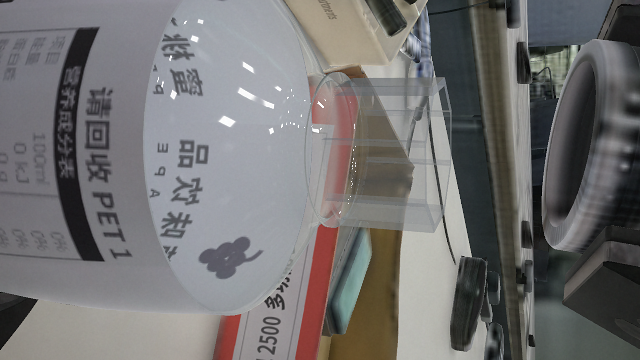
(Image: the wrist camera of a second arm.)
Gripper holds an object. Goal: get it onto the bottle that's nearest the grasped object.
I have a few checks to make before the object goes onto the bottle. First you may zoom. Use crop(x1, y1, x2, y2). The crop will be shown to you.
crop(290, 0, 640, 350)
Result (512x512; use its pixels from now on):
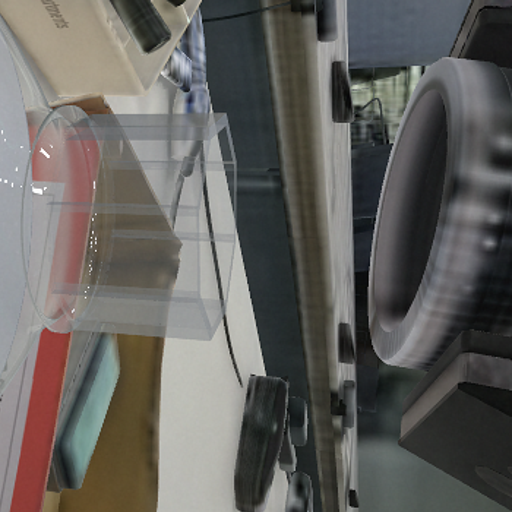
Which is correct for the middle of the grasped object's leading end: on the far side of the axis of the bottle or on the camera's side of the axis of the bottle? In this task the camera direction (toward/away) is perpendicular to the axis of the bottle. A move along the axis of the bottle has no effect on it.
Camera's side
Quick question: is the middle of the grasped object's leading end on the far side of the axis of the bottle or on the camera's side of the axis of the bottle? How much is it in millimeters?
Camera's side, 3 mm
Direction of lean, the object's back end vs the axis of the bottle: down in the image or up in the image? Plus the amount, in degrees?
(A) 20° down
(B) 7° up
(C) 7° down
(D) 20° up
C
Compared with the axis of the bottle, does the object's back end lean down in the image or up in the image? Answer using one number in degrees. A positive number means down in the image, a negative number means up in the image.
7
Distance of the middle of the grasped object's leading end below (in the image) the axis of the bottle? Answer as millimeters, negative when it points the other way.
-2
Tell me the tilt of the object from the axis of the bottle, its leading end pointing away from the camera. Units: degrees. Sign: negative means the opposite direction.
-12
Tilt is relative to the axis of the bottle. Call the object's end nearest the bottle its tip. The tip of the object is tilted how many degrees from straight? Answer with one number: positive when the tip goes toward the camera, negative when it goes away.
+12°
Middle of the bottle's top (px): (219, 226)
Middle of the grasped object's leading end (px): (406, 212)
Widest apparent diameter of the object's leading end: 311 px
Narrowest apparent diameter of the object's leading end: 72 px
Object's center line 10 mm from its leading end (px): (508, 227)
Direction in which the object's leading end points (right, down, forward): [-0.97, -0.16, 0.16]
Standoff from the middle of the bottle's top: 20 mm
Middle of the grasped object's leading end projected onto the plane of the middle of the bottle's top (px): (215, 208)
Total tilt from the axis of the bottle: 14°
